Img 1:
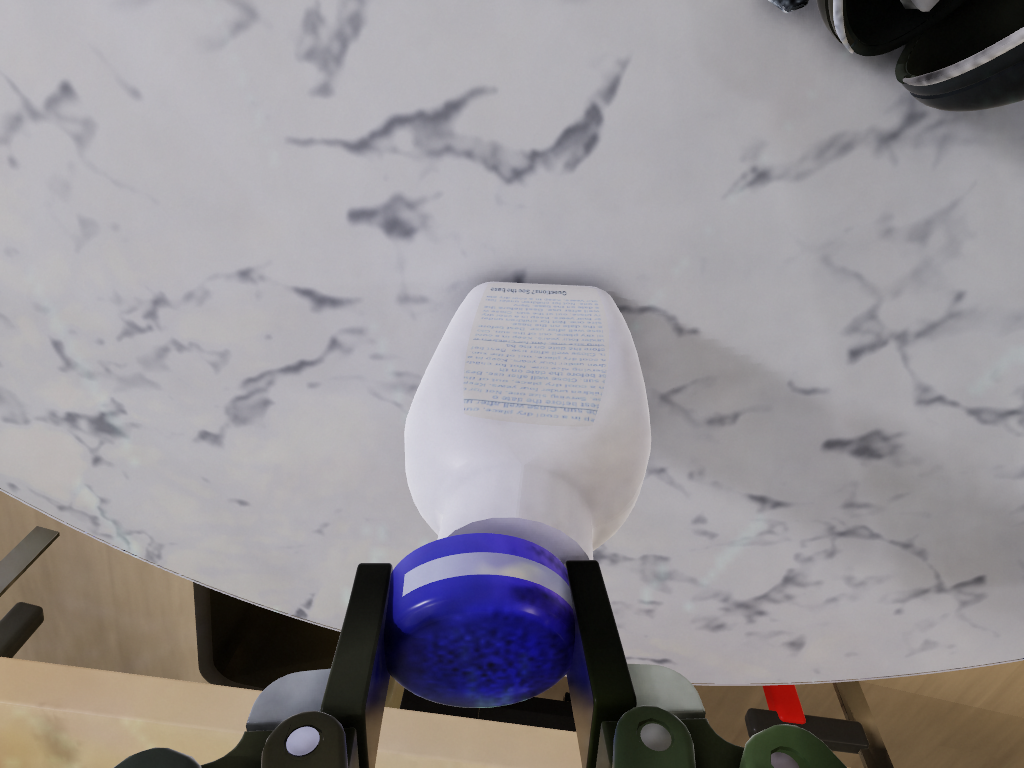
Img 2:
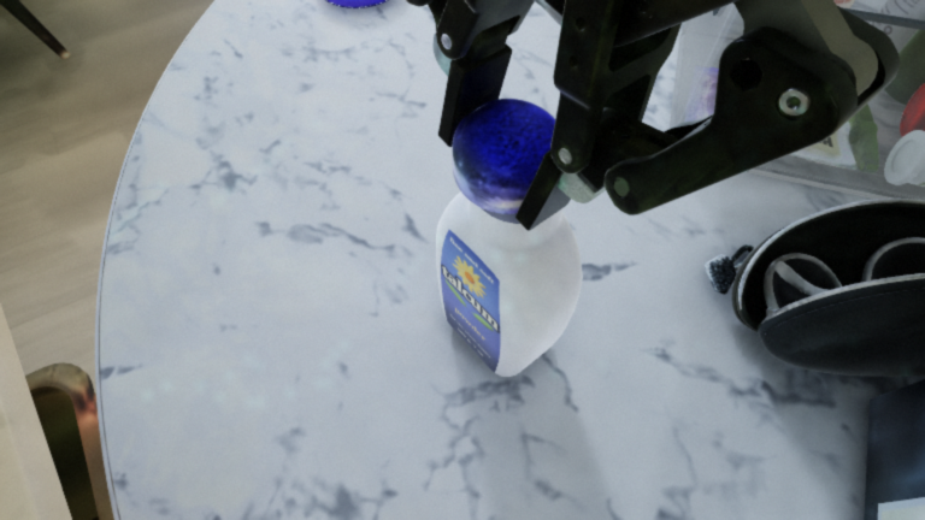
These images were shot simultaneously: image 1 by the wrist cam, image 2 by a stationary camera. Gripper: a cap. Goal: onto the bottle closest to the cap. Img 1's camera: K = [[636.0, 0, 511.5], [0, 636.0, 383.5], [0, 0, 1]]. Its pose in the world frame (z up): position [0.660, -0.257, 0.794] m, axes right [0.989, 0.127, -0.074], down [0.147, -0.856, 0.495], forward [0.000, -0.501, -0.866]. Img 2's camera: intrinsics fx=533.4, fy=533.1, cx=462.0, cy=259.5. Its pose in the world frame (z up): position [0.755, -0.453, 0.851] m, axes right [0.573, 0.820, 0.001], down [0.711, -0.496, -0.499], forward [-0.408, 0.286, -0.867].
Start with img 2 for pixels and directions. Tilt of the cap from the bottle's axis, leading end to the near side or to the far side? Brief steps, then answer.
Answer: Leading end at [506, 166]
10 mm back along its center line: [508, 151]
If it were straight, that would be at [508, 148]
The difference has a component of 3.3 px to the near side
At about 2.15 px/mm, that's 3.3 / 2.15 = 1.5 mm
Its back end leans asin(1.5 / 10) = 9° that way, so its leading end points to the far side
Answer: Far side

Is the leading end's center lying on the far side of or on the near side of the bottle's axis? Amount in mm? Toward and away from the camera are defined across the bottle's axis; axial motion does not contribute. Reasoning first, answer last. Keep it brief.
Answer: Img 2: leading end at [506, 166], bottle at [518, 183]
Img 1: leading end at [479, 593], bottle at [511, 580]
Let g be the gap along the axis, d the offset away from img 2's camera, and s the offset to the right in img 2
s ≈ -5.4 mm
In img 2 it looks 5.6 mm out along the axis: 0.62 g + 0.78 d + 0.02 s = 5.6
In img 1 it looks 3.4 mm out along the axis: 0.73 g - 0.5 d - 0.47 s = 3.4
Solving: g = 4.0 mm, d = 4.1 mm
Answer: 4.1 mm to the far side

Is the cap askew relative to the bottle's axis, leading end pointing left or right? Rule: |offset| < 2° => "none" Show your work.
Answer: Leading end at [506, 166]
10 mm back along its center line: [508, 151]
If it were straight, that would be at [508, 148]
The difference has a component of 0.7 px right
At about 2.83 px/mm, that's 0.7 / 2.83 = 0.2 mm
Its back end leans asin(0.2 / 10) = 1° that way, so its leading end points left
Answer: none
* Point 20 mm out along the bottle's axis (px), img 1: [504, 658]
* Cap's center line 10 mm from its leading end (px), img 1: [479, 634]
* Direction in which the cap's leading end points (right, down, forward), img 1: [-0.04, -0.58, 0.81]
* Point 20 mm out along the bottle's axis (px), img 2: [524, 146]
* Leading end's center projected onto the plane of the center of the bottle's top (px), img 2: [505, 173]
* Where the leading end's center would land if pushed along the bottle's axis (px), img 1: [481, 579]

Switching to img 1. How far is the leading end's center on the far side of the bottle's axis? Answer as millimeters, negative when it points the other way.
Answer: 0.9

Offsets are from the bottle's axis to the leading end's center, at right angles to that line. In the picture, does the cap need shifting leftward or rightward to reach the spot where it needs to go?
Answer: It needs shifting rightward.

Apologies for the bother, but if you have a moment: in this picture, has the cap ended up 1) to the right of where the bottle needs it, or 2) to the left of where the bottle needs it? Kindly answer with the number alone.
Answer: 2
